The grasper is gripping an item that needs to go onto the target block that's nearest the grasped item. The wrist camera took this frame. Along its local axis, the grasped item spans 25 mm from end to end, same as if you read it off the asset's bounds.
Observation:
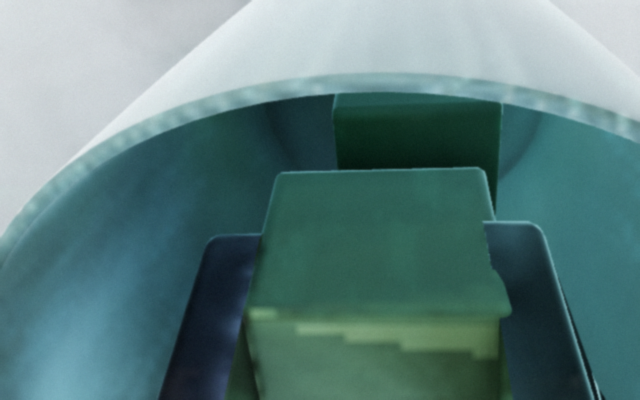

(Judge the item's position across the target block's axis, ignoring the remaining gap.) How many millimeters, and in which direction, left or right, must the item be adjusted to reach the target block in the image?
5.0 mm, right

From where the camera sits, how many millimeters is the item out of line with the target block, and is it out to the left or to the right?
5.0 mm, to the left

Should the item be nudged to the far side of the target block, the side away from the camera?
Yes

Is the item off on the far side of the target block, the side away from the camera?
No

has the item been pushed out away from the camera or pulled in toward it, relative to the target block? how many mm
pulled in toward the camera, 2.8 mm
